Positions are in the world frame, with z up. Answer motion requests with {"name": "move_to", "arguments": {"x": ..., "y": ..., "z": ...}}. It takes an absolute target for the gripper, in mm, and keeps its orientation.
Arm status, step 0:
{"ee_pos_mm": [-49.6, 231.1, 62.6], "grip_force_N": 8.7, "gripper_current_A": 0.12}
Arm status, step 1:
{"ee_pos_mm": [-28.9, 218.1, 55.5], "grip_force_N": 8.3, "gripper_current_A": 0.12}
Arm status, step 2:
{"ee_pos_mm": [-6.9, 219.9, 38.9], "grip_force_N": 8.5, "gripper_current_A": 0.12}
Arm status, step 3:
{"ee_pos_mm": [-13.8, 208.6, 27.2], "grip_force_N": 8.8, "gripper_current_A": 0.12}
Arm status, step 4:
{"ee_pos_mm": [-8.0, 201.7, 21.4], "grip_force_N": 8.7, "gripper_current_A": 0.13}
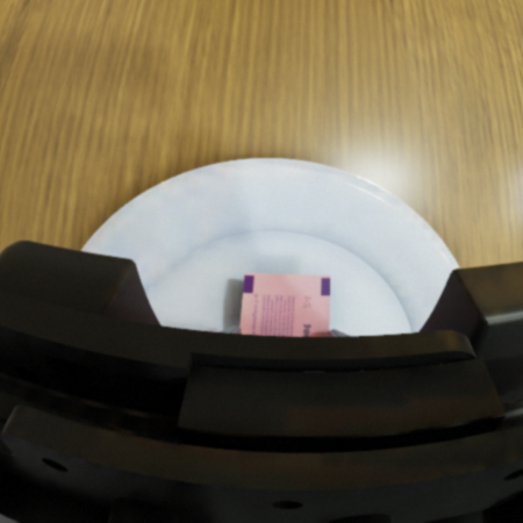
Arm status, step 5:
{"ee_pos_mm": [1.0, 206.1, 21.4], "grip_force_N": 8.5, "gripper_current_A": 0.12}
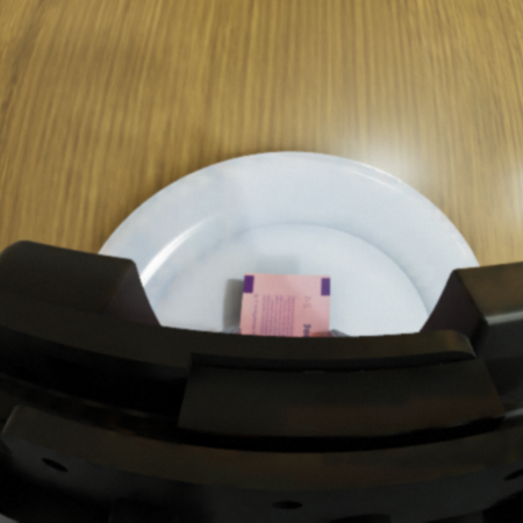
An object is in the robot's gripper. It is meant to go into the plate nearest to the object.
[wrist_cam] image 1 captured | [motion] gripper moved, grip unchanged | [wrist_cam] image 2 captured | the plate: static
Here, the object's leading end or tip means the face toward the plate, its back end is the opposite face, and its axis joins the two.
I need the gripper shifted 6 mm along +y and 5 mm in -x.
{"name": "move_to", "arguments": {"x": -4.0, "y": 212.1, "z": 21.4}}
